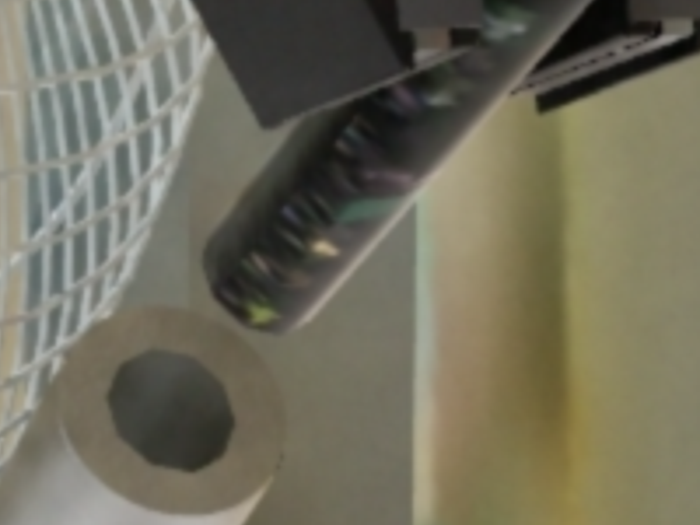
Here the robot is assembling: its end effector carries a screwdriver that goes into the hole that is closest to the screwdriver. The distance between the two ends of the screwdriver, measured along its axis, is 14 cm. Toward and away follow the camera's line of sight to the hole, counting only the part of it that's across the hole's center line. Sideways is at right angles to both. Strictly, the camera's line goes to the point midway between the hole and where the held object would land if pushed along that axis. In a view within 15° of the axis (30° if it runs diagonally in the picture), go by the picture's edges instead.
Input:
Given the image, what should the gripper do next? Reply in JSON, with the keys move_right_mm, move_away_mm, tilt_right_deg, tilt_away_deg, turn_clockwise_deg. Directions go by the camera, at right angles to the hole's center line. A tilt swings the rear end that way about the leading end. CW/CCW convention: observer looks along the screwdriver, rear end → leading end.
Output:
{"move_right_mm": -0.4, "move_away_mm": -0.6, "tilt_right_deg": -4, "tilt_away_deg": 5, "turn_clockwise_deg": 0}
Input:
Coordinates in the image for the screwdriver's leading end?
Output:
(259, 275)
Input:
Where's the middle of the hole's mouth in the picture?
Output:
(173, 409)
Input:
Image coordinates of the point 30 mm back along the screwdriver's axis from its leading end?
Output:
(387, 122)
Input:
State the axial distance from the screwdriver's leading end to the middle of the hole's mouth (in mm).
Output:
22.9 mm
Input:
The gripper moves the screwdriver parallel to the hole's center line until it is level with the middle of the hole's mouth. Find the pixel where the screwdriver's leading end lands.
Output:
(180, 406)
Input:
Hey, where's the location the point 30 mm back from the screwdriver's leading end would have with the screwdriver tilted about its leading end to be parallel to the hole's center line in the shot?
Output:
(378, 78)
